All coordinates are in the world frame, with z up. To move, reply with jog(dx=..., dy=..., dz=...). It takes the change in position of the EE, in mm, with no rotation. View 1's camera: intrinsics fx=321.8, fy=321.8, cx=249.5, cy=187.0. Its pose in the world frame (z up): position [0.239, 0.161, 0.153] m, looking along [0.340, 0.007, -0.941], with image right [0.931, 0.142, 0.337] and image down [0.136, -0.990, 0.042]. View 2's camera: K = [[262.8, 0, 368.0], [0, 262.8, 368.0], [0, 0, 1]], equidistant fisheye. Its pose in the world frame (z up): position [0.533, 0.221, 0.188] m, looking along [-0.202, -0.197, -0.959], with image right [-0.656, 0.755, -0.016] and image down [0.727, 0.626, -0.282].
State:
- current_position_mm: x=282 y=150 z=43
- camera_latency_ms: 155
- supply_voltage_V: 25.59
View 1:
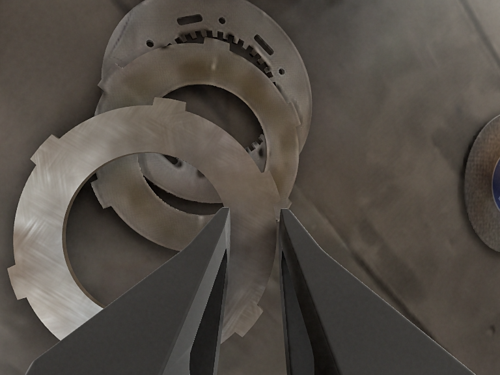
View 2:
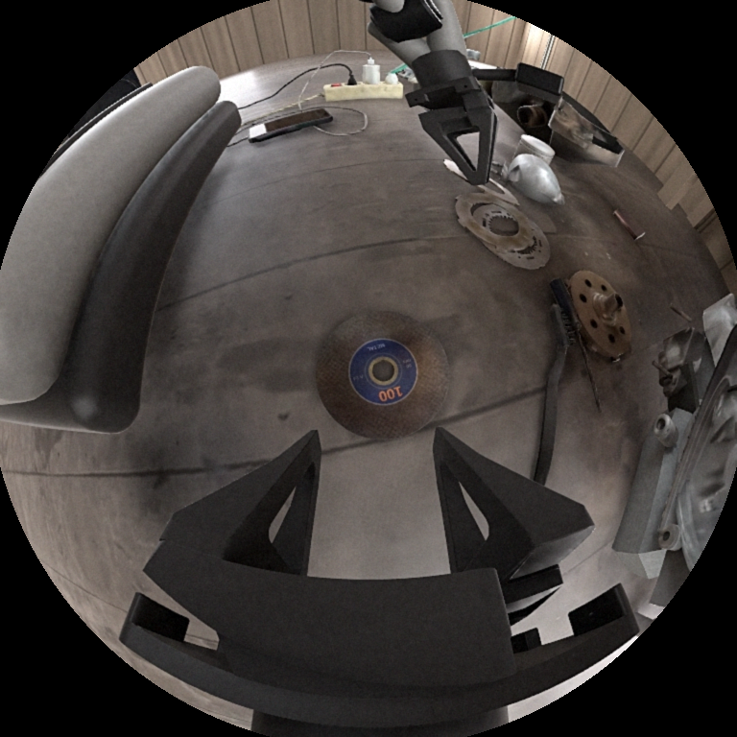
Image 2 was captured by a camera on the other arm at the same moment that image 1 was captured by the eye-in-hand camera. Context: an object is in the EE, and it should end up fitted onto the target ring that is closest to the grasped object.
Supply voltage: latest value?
25.59 V
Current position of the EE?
x=282 y=150 z=43
